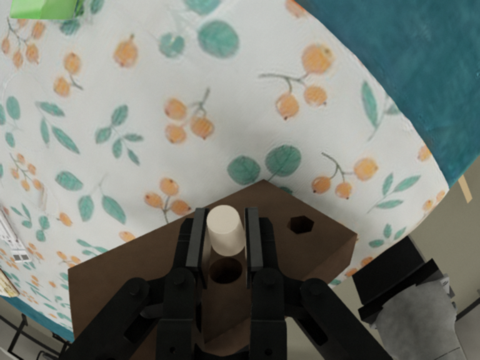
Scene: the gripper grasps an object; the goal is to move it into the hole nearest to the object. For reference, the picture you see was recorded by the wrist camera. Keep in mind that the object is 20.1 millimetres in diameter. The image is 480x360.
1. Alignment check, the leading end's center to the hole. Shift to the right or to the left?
left
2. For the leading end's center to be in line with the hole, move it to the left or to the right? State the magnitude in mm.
left, 6.1 mm
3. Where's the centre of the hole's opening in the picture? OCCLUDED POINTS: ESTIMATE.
[225, 270]
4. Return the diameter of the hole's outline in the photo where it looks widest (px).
34 px
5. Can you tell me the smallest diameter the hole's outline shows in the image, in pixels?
26 px
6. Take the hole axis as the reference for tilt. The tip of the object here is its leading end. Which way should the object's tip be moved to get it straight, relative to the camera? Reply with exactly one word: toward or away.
toward
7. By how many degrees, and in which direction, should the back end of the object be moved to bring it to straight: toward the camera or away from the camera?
24°, away from the camera
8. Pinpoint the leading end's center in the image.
[228, 240]
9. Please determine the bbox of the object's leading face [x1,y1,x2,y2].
[211, 224, 246, 256]
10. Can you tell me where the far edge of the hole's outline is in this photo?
[222, 258]
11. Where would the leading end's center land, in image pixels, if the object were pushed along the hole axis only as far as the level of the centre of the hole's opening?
[235, 269]
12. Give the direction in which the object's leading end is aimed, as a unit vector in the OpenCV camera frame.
[0.06, 0.59, 0.81]
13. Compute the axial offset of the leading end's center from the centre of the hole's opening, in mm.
27.0 mm
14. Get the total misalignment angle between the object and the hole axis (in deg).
24°
